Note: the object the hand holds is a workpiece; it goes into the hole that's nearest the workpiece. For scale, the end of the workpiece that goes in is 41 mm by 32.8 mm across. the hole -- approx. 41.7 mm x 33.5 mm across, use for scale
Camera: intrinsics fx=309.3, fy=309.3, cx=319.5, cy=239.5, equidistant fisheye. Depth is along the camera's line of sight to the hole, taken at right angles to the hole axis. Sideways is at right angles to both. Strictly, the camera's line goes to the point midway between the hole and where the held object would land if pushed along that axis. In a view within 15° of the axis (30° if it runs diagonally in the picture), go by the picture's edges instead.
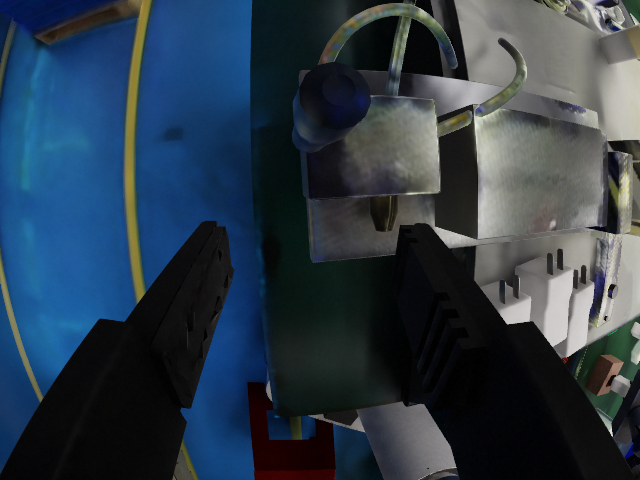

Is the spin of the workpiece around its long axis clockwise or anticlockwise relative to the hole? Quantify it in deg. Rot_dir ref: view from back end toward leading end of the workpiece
Can't tell exactly from this view: somewhere between 7 degrees clockwise and 23 degrees anticlockwise. I'd look again from closer, or from another side.
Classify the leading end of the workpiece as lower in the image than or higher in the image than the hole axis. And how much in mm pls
Hard to tell from this view: somewhere between 12.0 mm higher and 1.0 mm higher. A closer look or another angle would help.
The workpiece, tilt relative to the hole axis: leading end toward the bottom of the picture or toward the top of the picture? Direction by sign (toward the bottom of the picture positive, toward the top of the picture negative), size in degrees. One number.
3
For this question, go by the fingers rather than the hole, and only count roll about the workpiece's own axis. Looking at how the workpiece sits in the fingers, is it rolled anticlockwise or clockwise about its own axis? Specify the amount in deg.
Can't tell exactly from this view: probably between 4 degrees clockwise and 25 degrees anticlockwise. I'd look again from closer, or from another side.
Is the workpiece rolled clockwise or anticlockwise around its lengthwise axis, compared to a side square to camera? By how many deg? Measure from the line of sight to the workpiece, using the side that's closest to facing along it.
Unclear from this view: probably between 2 degrees clockwise and 27 degrees anticlockwise. I'd look again from closer, or from another side.
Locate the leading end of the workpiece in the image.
(614, 381)
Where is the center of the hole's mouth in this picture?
(611, 380)
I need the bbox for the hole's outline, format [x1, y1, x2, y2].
[605, 374, 616, 387]
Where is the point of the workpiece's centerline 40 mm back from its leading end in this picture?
(625, 387)
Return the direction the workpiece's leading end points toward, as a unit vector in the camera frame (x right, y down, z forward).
[-0.18, -0.15, 0.97]
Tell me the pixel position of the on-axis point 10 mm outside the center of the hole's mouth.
(613, 382)
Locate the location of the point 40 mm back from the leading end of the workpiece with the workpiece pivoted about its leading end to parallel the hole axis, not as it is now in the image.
(624, 388)
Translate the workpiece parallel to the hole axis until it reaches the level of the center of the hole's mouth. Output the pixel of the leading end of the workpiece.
(611, 380)
